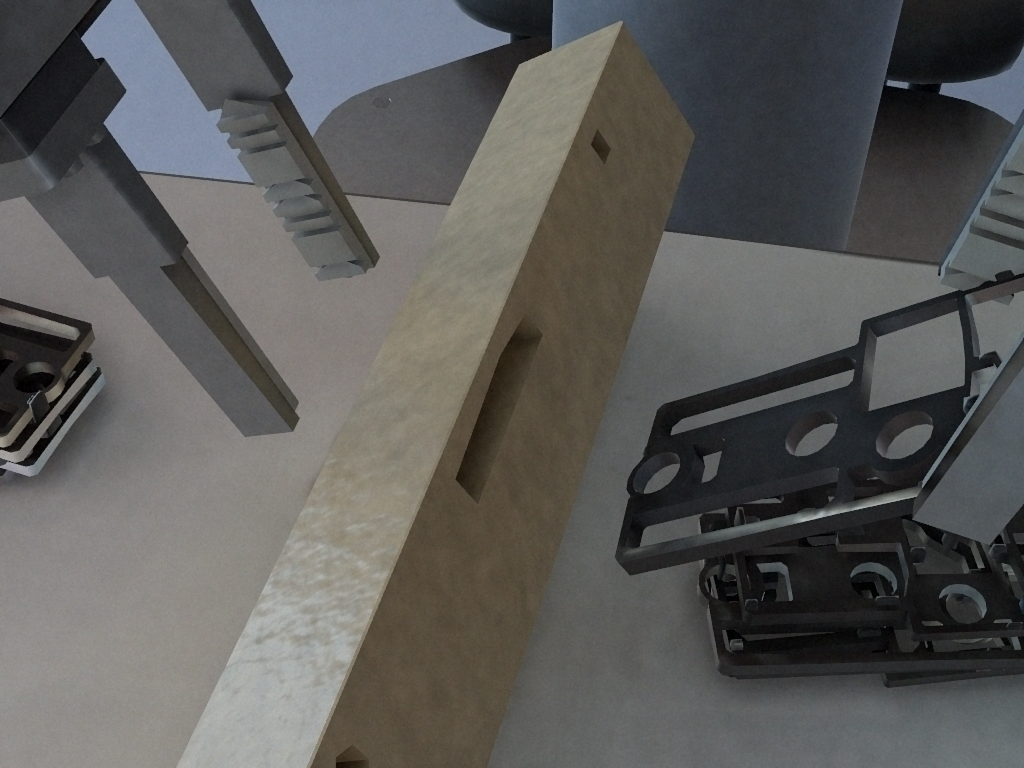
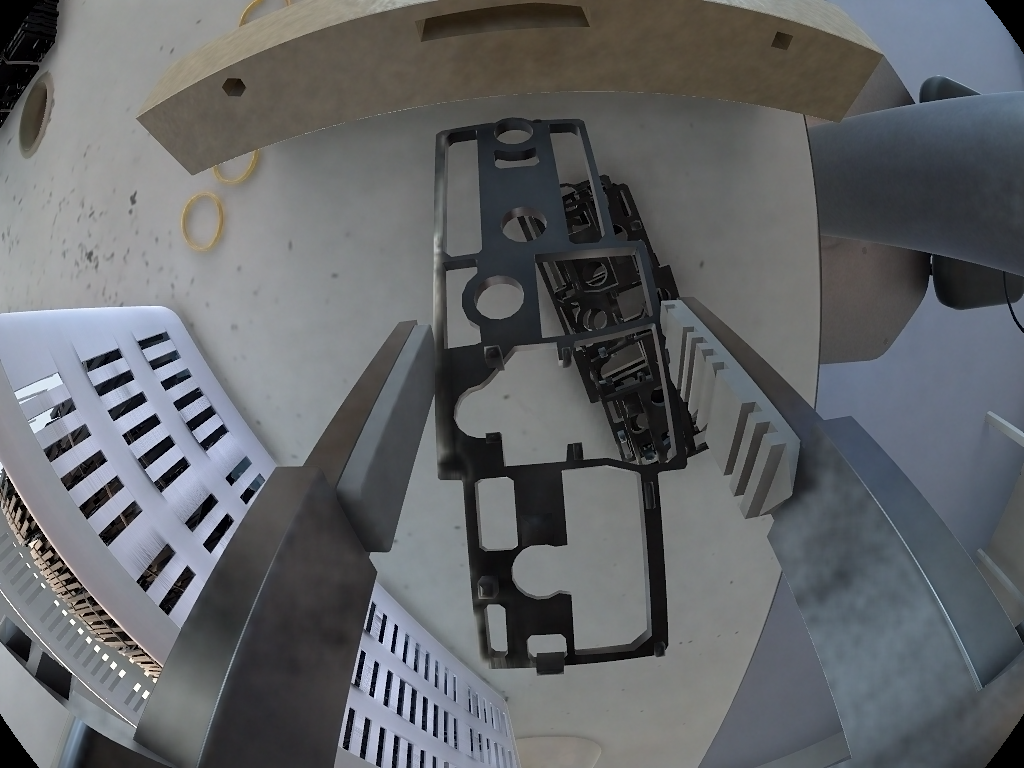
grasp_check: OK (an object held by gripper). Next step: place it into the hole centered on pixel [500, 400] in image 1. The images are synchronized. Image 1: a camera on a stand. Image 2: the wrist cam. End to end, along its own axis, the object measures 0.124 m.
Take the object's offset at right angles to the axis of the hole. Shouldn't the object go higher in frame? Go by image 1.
Yes
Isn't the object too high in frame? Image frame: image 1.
No
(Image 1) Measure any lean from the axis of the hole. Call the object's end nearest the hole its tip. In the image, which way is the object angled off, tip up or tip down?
Tip down
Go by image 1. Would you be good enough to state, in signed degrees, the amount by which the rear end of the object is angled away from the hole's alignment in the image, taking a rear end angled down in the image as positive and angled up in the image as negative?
-2°
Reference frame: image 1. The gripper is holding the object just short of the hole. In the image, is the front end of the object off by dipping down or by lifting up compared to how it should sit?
down
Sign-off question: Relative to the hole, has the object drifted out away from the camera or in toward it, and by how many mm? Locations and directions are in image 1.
Out away from the camera, 16.4 mm
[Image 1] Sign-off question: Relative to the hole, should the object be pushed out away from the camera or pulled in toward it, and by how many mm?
In toward the camera, 16.4 mm
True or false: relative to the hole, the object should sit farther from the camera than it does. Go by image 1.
False
